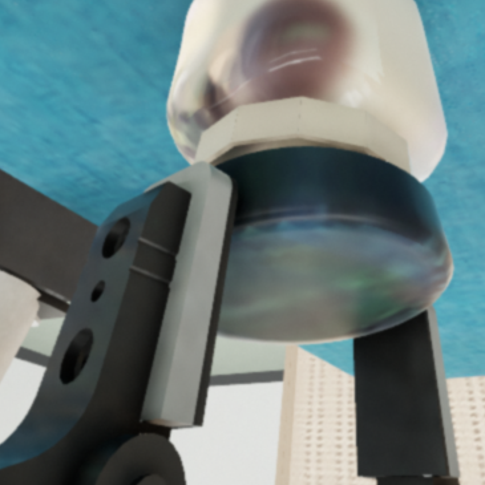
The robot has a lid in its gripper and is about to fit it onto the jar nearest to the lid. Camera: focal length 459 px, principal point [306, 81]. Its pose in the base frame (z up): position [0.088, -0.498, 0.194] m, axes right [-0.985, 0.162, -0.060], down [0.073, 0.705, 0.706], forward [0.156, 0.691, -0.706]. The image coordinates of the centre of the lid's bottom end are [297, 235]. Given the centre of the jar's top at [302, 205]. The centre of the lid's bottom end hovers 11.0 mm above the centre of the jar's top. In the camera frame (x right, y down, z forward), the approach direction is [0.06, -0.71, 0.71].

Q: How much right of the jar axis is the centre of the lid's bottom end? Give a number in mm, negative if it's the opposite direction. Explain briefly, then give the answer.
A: Leading end at [297, 235], jar at [302, 205]
Gap along the axis ≈ 11.0 mm
Pushed straight on, it lands at [300, 195]
Its miss has a component of 2.0 px left
Scale that way ≈ 3.8 px/mm
Offset = 2.0 / 3.8 = 0.5 mm
Answer: -0.5
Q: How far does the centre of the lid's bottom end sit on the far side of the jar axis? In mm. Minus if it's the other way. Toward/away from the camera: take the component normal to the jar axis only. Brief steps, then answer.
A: Leading end at [297, 235], jar at [302, 205]
Gap along the axis ≈ 11.0 mm
Pushed straight on, it lands at [300, 195]
Its miss has a component of 10.4 px towards the camera
Scale that way ≈ 1.98 px/mm
Offset = 10.4 / 1.98 = 5.3 mm
Answer: -5.3
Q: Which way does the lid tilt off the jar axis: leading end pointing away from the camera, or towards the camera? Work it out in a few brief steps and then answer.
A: If it were straight, the lid would be seen about 64° from end-on
It's seen about 61° from end-on
Its tail end leans 64 - 61 = 3° towards the camera, so its leading end points away from the camera
Answer: Away
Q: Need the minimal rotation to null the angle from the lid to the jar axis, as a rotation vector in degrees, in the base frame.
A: [-2, 6, 0]
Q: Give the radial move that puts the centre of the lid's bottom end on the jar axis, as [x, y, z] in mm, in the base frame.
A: [0.6, 5.2, 0.0]
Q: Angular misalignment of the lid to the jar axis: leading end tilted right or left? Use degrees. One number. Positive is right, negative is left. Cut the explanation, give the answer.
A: -5
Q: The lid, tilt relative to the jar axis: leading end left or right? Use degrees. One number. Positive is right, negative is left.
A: -5
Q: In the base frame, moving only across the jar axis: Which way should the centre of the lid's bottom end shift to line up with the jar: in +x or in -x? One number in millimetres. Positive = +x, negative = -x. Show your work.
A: Move right ≈ 0.5 mm, along [-0.98, 0.21, 0.00]
Move away from the camera ≈ 5.2 mm, along [0.21, 0.98, 0.00]
x: 0.5 × -0.98 + 5.2 × 0.21 = 0.6 mm
Answer: 0.6
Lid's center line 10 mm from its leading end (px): [298, 276]
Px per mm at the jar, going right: 3.7
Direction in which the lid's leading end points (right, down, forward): [-0.03, -0.68, 0.74]
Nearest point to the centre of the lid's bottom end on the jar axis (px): [299, 245]
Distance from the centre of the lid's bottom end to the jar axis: 5.3 mm
